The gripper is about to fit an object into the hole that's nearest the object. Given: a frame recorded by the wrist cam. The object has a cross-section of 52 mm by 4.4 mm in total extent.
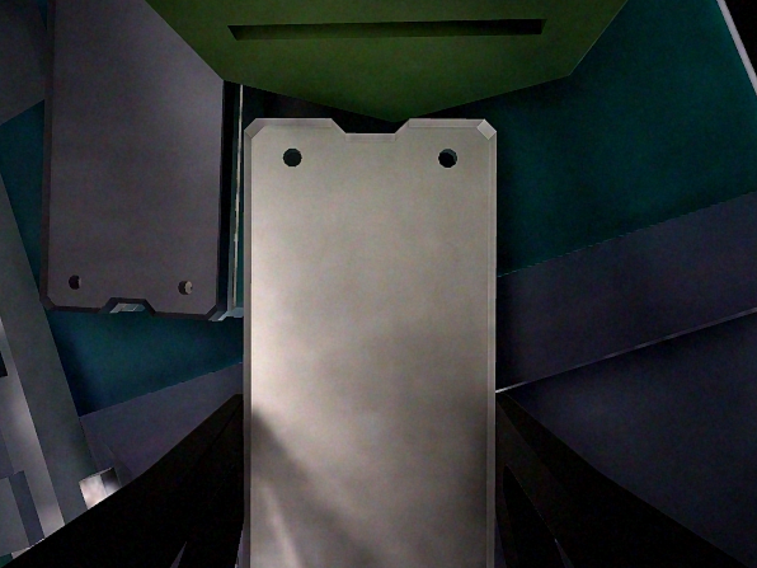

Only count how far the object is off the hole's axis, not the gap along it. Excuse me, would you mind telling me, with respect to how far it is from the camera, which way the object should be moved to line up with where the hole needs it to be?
Nearer the camera
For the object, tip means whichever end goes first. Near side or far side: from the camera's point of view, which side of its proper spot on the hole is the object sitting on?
Far side
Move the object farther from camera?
No
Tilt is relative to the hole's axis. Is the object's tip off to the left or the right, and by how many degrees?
The left, 2°
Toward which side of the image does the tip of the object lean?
Left
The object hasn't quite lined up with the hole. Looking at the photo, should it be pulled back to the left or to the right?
It should be pulled back to the right.
